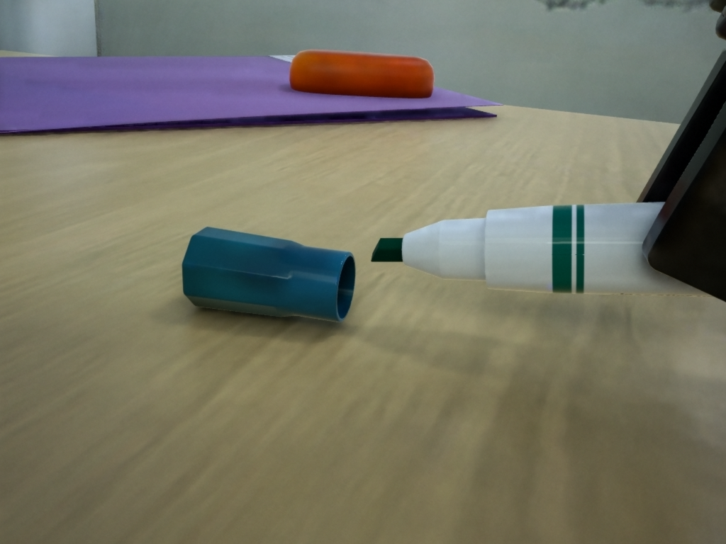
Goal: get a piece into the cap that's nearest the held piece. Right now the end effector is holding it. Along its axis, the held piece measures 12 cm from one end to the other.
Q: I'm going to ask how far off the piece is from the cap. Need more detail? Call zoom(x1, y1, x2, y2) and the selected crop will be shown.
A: zoom(310, 140, 510, 340)
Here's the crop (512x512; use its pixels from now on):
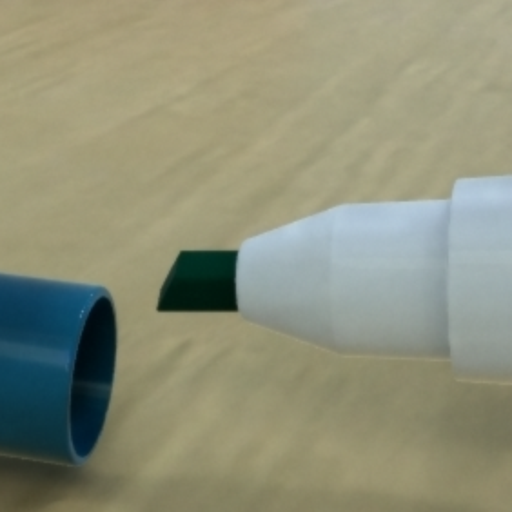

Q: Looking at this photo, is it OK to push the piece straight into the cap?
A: No. Tilt the piece's back end 7.3 degrees down in the image and 2.2 degrees away from the camera, pivoting on its leading end. Move the piece 8 mm down in the image and 3 mm towards the camera. Then guide it straight in.

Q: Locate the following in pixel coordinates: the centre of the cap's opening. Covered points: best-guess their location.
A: (93, 376)

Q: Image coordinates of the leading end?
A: (155, 288)

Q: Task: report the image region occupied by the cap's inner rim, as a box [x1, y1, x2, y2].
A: [69, 296, 115, 457]

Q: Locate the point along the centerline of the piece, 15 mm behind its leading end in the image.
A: (338, 287)

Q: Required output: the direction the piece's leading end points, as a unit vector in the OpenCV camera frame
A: [-0.96, 0.00, 0.26]

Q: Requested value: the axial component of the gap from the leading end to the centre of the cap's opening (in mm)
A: 3 mm

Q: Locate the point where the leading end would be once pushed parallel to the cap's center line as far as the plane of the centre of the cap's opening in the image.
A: (116, 283)

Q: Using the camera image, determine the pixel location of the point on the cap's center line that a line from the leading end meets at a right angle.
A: (132, 382)
